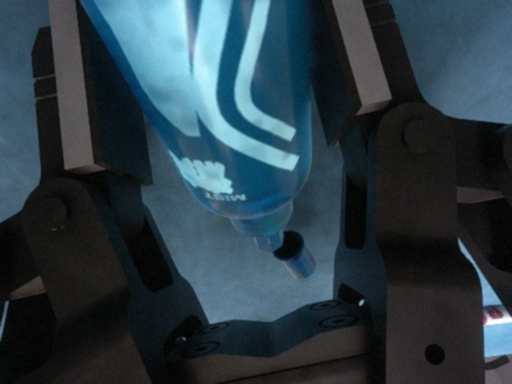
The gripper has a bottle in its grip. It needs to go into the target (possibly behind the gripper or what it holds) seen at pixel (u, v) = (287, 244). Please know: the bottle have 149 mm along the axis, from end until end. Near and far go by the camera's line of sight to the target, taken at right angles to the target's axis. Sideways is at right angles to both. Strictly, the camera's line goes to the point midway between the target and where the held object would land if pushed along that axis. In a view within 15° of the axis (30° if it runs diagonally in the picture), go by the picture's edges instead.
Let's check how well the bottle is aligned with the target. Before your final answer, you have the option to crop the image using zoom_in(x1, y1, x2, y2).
zoom_in(160, 150, 310, 300)
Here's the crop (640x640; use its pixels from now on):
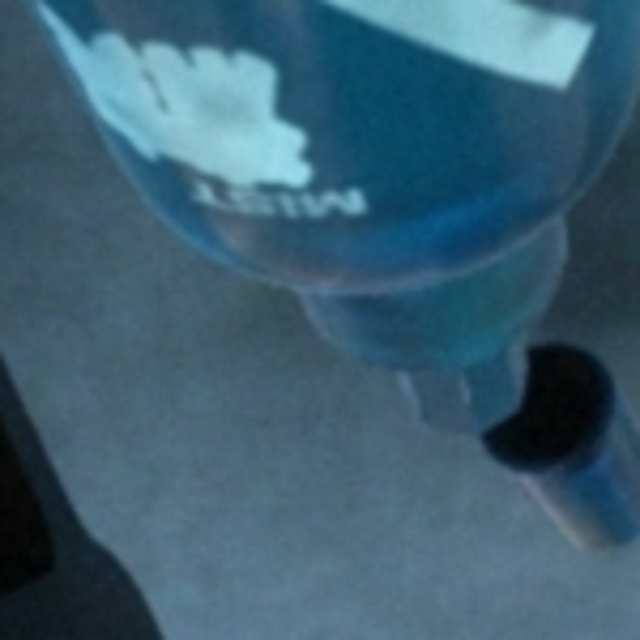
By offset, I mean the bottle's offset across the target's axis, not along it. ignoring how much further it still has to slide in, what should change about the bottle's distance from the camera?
make it farther
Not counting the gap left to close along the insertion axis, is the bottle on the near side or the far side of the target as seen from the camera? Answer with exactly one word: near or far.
near
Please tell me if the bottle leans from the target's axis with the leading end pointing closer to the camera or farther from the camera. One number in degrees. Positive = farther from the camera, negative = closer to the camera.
10
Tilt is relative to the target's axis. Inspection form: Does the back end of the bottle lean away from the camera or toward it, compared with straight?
The back end leans 10° toward the camera.
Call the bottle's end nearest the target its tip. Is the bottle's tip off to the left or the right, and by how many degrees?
The left, 11°
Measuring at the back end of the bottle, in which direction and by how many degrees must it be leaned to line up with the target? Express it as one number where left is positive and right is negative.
+11°
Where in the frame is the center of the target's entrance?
[542, 403]
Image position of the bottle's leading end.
[465, 379]
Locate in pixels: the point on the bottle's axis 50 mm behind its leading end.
[377, 70]
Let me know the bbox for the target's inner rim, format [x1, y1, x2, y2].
[484, 349, 602, 460]
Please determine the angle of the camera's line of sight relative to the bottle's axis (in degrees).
29 degrees
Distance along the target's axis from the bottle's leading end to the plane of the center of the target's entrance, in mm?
20.4 mm
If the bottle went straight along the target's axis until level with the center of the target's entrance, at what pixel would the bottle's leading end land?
[531, 464]
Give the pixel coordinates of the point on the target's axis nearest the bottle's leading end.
[480, 314]
